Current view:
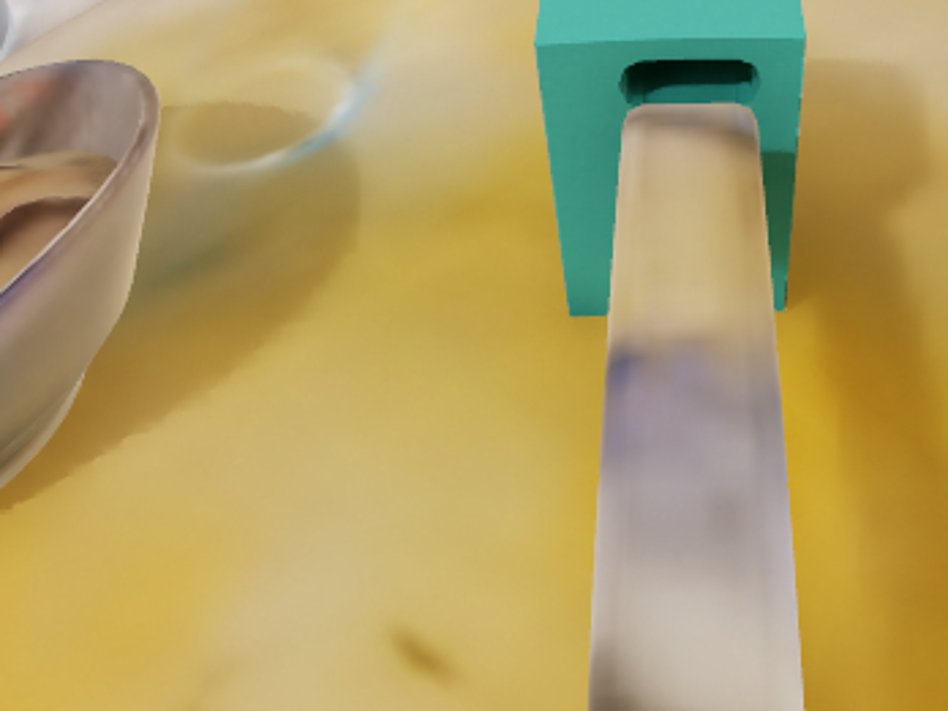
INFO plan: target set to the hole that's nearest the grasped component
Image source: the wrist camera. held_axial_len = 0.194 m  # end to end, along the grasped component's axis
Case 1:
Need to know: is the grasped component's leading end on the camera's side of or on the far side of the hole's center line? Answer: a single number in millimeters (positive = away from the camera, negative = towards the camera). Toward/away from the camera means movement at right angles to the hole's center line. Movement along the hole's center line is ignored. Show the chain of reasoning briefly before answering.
Leading end at (690, 123), hole at (690, 83)
Gap along the axis ≈ 14.6 mm
Pushed straight in, it lands at (688, 69)
Its miss has a component of 14.7 px towards the camera
Scale that way ≈ 5.26 px/mm
Offset = 14.7 / 5.26 = 2.8 mm
So: -2.8
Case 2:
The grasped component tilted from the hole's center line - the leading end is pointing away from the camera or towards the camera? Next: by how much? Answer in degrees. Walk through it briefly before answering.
If it were straight, the grasped component would be seen about 36° from end-on
It's seen about 28° from end-on
Its tail end leans 36 - 28 = 8° towards the camera, so its leading end points away from the camera
So: away, 8°
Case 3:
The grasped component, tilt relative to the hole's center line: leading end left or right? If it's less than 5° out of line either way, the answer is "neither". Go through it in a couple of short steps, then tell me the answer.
Leading end at (690, 123)
50 mm back along its center line: (691, 330)
If it were straight, that would be at (697, 377)
The difference has a component of 4.2 px left
At about 9.13 px/mm, that's 4.2 / 9.13 = 0.5 mm
Its tail end leans asin(0.5 / 50) = 1° that way, so its leading end points right
So: neither
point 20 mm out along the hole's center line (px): (692, 161)
